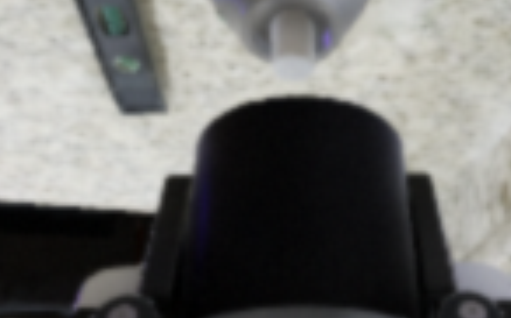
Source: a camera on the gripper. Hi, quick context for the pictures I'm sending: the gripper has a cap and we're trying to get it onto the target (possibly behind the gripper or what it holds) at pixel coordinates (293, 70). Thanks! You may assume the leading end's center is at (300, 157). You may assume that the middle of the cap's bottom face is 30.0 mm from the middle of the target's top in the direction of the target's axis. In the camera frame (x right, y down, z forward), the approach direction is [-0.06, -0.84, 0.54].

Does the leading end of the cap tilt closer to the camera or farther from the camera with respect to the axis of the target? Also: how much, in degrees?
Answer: closer, 0.1°
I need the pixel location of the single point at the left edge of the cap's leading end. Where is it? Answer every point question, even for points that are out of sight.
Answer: (196, 159)
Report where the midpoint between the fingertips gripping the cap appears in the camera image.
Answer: (300, 195)
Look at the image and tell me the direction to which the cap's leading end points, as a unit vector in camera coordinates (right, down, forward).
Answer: [-0.03, -0.84, 0.54]
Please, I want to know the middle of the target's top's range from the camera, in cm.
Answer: 18.0 cm
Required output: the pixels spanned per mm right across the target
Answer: 3.6
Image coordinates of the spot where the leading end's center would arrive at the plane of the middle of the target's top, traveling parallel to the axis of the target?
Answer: (296, 65)
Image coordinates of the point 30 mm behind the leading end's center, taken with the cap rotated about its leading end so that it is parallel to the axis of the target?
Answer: (305, 270)
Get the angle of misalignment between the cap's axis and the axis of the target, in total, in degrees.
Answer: 1.9°
